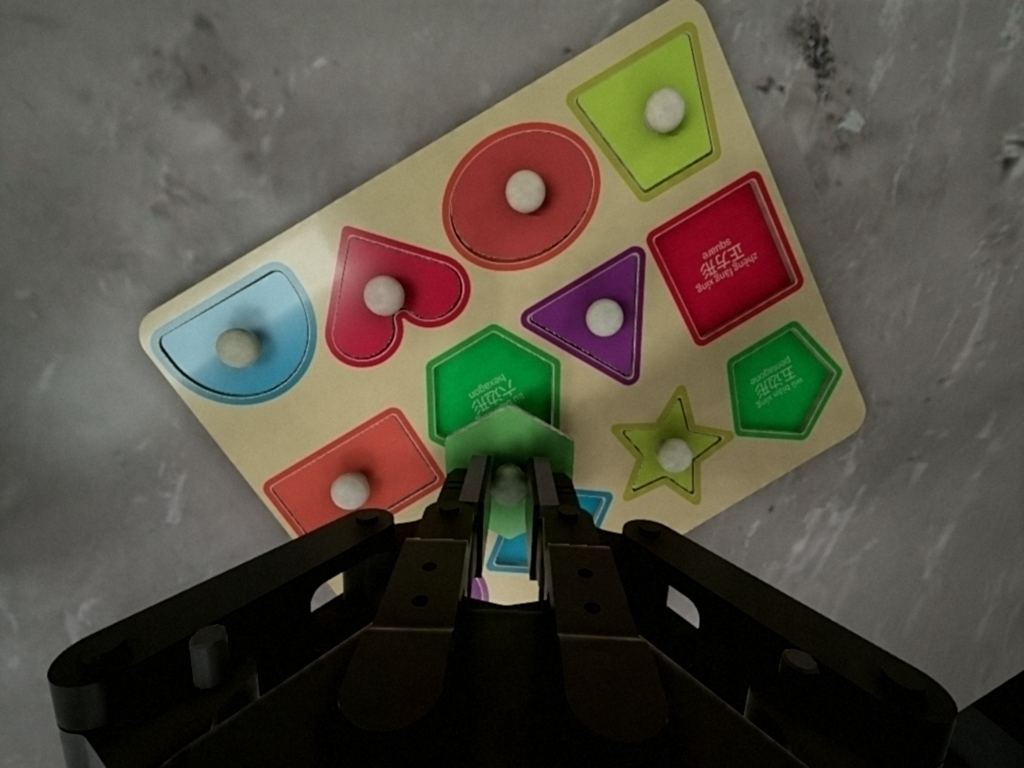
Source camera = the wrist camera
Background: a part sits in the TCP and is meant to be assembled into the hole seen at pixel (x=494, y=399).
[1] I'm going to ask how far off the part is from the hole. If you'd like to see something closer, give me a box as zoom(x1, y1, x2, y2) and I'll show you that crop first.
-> zoom(340, 270, 680, 610)
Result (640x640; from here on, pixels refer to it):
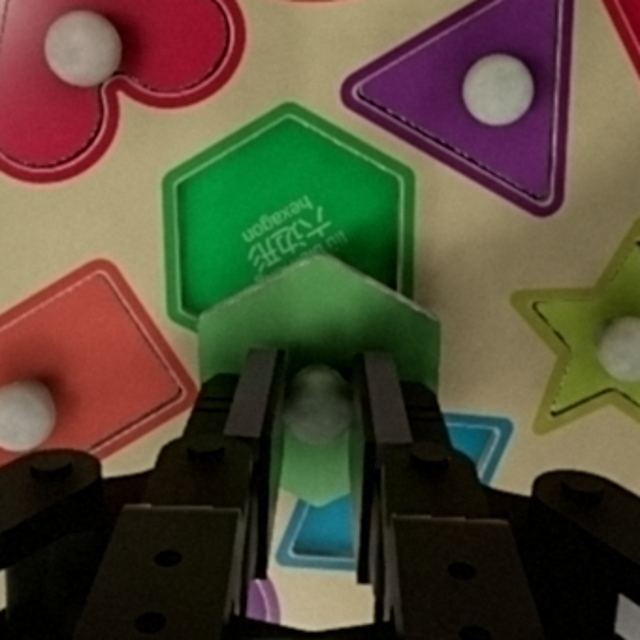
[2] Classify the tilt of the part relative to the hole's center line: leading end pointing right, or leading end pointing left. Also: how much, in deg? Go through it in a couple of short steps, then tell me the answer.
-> Leading end at (319, 378)
10 mm back along its center line: (318, 403)
If it were straight, that would be at (324, 400)
The difference has a component of 7.5 px left
At about 5.72 px/mm, that's 7.5 / 5.72 = 1.3 mm
Its back end leans asin(1.3 / 10) = 7° that way, so its leading end points right
Final answer: 7° right
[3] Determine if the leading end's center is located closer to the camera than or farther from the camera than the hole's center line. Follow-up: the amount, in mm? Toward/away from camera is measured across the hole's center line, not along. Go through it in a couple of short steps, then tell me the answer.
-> Leading end at (319, 378), hole at (291, 244)
Gap along the axis ≈ 18.3 mm
Pushed straight in, it lands at (310, 345)
Its miss has a component of 102.6 px farther from the camera
Scale that way ≈ 4.7 px/mm
Offset = 102.6 / 4.7 = 21.8 mm
Final answer: 21.8 mm farther
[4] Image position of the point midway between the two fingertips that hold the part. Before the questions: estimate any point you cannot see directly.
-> (317, 418)
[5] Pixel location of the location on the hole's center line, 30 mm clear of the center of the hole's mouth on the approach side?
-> (303, 284)
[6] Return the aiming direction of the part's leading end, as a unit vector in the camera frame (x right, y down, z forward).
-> [0.01, -0.26, 0.97]
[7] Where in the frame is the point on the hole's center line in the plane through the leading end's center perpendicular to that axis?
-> (298, 267)
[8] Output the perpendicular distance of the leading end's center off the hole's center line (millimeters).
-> 21.9
